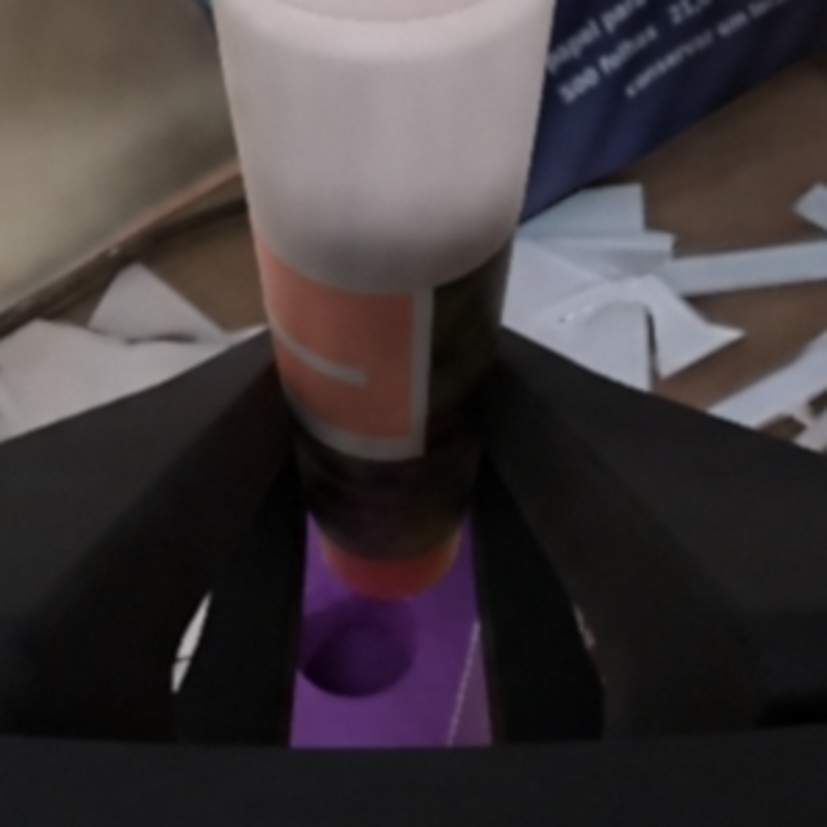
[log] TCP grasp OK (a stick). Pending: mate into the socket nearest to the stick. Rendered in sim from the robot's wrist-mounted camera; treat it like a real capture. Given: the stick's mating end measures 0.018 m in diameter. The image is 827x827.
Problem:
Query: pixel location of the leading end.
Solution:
(389, 535)

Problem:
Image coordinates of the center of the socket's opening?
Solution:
(353, 635)

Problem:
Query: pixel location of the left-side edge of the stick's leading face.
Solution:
(318, 540)

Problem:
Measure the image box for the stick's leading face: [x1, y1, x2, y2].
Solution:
[318, 472, 459, 602]

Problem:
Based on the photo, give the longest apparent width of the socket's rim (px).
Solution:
130 px

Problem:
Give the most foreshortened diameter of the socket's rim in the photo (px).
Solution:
121 px

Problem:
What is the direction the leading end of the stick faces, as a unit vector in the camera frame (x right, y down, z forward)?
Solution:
[0.01, 0.46, 0.89]

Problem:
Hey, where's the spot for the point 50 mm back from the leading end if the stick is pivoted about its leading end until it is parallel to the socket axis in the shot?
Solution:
(380, 249)

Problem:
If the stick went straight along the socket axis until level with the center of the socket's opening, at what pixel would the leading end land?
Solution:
(391, 621)

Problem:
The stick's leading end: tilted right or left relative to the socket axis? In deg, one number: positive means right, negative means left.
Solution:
0

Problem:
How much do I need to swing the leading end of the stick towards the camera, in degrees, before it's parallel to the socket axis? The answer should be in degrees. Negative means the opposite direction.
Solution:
+4

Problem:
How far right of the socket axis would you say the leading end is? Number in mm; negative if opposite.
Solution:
+5.6

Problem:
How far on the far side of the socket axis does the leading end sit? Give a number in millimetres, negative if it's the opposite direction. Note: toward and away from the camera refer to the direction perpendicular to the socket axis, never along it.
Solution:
+1.8

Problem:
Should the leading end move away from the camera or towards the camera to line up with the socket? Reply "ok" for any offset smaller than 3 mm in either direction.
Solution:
ok
